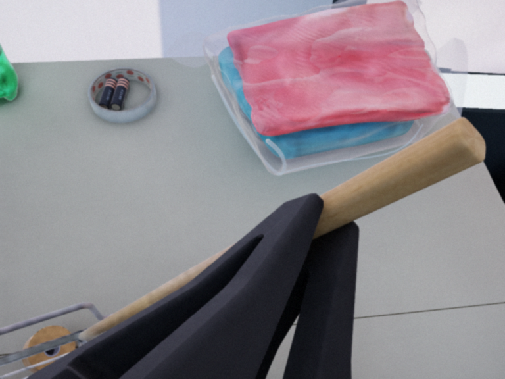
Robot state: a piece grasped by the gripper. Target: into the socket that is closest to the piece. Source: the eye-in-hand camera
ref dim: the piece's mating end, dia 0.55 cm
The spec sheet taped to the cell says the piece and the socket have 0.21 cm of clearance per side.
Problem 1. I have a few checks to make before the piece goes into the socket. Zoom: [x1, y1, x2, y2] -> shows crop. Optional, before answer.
[30, 279, 130, 379]
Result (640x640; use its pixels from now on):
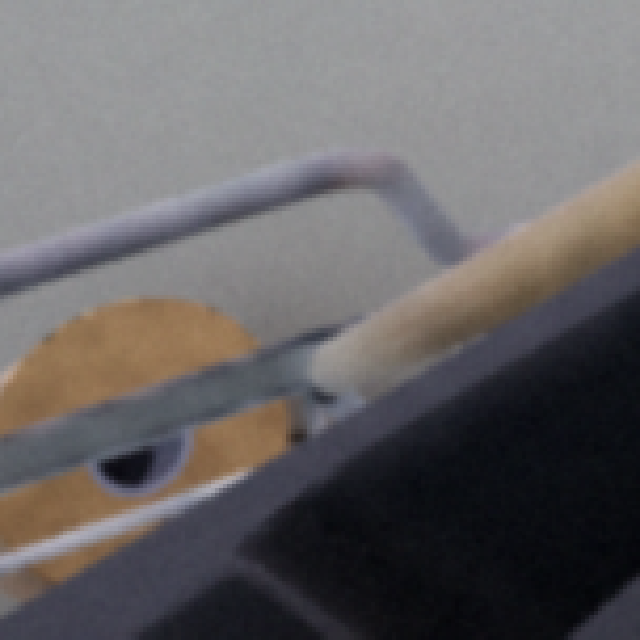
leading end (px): (336, 367)
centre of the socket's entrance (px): (139, 444)
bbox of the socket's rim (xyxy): [94, 401, 183, 487]
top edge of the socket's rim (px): (147, 401)
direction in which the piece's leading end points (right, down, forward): [-0.57, 0.39, 0.72]

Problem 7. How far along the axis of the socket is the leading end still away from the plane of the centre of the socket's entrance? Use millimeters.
Can't tell exactly from nearly end-on: roughly 78 to 117 mm. A look from the side would settle it.
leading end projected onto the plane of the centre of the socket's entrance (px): (148, 457)
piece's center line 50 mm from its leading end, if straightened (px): (478, 300)
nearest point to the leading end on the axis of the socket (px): (323, 350)

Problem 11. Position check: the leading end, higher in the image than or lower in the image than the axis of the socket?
lower

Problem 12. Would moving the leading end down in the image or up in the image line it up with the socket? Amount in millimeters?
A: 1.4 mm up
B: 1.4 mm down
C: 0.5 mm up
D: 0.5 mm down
A

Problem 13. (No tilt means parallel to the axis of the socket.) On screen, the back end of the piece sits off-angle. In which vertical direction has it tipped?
Up

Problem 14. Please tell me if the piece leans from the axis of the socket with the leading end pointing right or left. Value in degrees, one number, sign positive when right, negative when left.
-4

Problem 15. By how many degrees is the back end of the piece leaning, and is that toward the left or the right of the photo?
4°, toward the right.
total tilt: 4°
